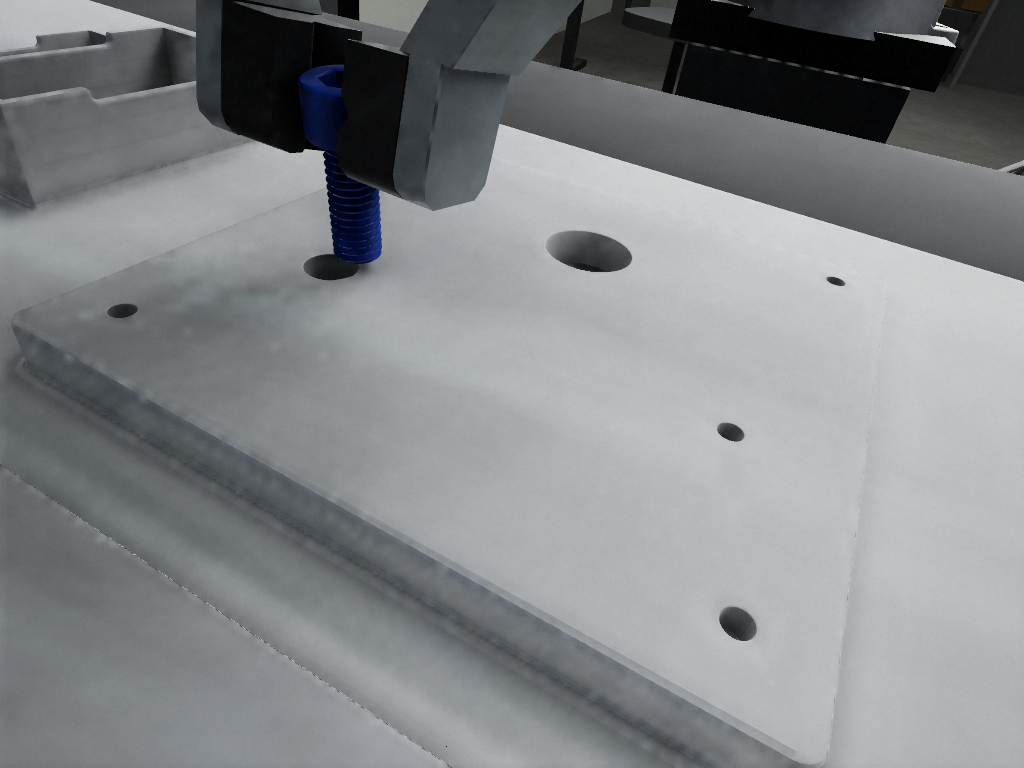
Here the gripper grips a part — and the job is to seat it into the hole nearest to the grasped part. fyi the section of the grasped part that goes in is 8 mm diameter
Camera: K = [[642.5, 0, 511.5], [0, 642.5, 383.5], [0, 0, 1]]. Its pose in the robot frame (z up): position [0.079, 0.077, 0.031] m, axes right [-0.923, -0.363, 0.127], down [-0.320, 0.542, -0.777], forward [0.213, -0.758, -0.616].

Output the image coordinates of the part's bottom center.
(358, 251)

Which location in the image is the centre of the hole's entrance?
(331, 266)

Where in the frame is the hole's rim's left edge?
(303, 266)

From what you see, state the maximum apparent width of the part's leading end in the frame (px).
49

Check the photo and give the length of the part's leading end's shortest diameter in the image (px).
26

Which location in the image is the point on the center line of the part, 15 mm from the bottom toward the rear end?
(351, 168)

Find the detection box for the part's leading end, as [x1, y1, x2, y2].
[333, 239, 382, 265]

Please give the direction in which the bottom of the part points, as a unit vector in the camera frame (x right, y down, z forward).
[-0.10, 0.72, 0.69]

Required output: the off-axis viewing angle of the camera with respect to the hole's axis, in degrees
61

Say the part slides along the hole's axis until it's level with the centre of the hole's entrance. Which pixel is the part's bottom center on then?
(358, 263)

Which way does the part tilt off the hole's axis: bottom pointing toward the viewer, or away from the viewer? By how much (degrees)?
5 degrees away

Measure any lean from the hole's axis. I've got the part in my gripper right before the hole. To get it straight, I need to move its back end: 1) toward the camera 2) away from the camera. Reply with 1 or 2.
2

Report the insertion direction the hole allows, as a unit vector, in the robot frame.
[0.00, 0.00, -1.00]

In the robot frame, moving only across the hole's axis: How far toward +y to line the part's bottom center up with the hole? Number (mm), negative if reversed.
+3

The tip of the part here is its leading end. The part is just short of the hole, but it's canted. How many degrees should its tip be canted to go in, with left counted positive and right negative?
+3°

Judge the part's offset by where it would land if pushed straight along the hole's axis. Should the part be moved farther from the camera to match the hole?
No

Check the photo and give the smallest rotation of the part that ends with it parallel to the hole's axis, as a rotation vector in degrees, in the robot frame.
[6, 1, 0]

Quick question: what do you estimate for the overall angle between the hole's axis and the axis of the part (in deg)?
6
